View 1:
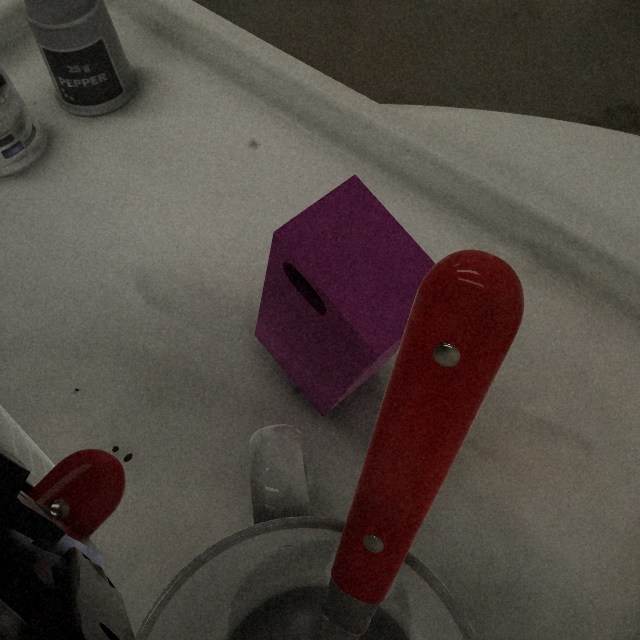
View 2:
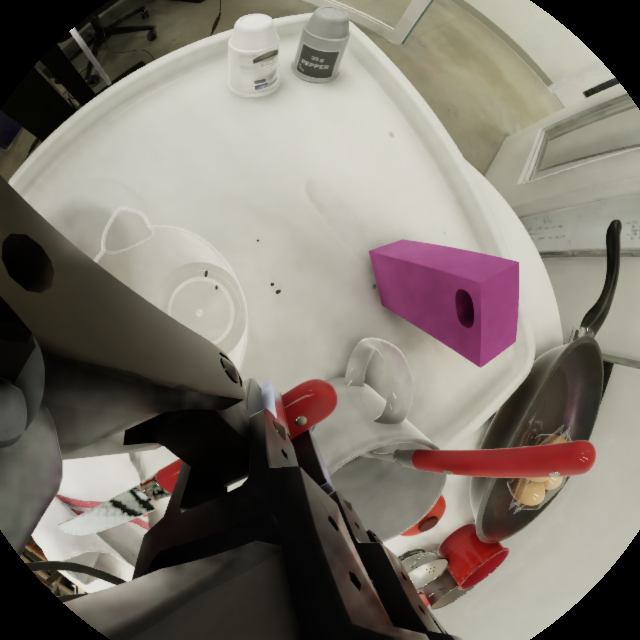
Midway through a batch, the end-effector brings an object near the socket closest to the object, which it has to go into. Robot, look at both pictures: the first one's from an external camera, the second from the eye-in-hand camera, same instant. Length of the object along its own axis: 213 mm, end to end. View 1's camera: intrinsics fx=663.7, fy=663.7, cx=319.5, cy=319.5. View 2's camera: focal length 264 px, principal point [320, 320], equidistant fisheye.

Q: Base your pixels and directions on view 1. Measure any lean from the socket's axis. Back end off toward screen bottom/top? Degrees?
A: Toward screen bottom, 8°

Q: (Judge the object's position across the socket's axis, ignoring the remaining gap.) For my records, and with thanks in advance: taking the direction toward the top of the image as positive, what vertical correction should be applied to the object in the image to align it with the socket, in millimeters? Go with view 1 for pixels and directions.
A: +5.5 mm

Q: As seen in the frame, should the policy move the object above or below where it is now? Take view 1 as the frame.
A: Above

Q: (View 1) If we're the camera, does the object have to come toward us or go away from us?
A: away from us

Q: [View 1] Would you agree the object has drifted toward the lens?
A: Yes

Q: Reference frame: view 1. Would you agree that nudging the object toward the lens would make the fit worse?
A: Yes

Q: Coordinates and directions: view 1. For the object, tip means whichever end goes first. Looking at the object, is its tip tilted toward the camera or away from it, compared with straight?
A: away
